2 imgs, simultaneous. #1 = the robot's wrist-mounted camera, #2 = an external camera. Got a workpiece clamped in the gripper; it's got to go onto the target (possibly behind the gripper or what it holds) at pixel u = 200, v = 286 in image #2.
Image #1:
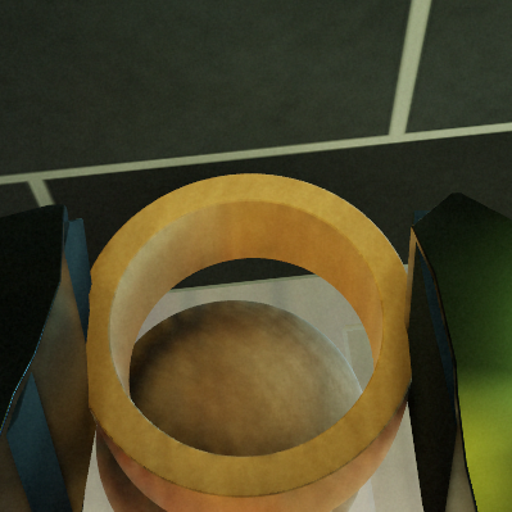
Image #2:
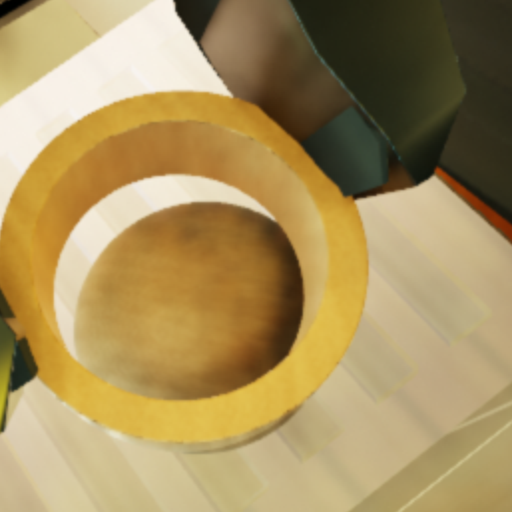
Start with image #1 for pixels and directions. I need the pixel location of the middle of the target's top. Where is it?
(223, 390)
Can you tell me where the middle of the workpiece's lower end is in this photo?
(251, 367)
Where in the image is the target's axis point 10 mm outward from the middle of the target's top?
(218, 367)
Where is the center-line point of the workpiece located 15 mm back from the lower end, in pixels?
(246, 317)
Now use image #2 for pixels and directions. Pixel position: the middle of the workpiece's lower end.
(175, 288)
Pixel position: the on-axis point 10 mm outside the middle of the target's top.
(199, 262)
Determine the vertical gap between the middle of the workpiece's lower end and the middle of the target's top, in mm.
7.8 mm
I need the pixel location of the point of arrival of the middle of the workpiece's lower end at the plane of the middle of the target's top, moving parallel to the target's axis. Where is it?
(178, 306)
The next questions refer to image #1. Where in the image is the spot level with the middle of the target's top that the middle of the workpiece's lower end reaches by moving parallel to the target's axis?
(253, 385)
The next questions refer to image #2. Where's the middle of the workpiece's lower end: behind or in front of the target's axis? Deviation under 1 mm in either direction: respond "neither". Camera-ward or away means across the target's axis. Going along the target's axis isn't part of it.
in front
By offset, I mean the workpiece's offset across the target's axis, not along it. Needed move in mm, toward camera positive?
-2.5 mm
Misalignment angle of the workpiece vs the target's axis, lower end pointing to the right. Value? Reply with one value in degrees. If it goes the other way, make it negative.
-2
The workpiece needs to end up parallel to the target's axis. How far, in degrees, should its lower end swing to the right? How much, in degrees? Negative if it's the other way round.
2
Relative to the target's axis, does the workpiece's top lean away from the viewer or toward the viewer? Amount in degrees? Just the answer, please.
toward, 3°
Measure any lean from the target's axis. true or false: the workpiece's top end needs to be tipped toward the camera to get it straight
false
